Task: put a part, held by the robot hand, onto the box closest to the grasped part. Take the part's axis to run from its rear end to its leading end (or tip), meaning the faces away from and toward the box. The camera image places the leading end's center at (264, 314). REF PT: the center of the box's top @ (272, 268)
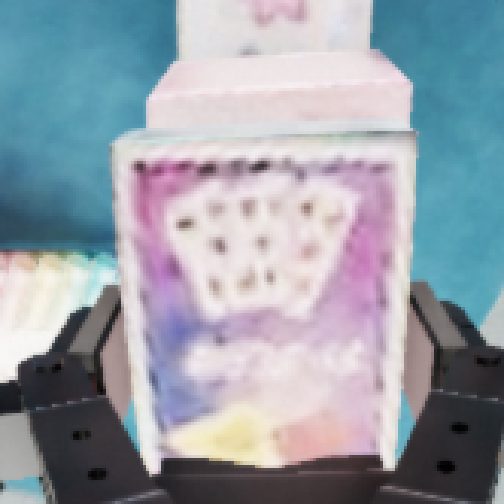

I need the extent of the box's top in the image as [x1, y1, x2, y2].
[130, 82, 414, 412]

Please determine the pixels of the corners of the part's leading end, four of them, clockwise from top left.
(125, 121), (400, 119), (379, 464), (154, 467)

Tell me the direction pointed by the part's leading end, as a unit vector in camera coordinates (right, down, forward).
[-0.03, -0.26, 0.96]

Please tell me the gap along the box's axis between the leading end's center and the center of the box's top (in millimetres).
17.6

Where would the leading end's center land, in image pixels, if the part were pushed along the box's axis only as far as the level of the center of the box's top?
(264, 278)

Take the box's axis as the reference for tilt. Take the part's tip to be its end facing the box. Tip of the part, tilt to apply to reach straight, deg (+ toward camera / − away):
7.6°

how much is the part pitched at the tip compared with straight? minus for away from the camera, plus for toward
-7.6°

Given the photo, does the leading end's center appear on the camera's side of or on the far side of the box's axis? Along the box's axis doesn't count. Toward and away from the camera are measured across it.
far side

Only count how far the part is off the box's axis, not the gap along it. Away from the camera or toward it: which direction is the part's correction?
Toward the camera.

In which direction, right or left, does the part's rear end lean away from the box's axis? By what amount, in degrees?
0.3° right
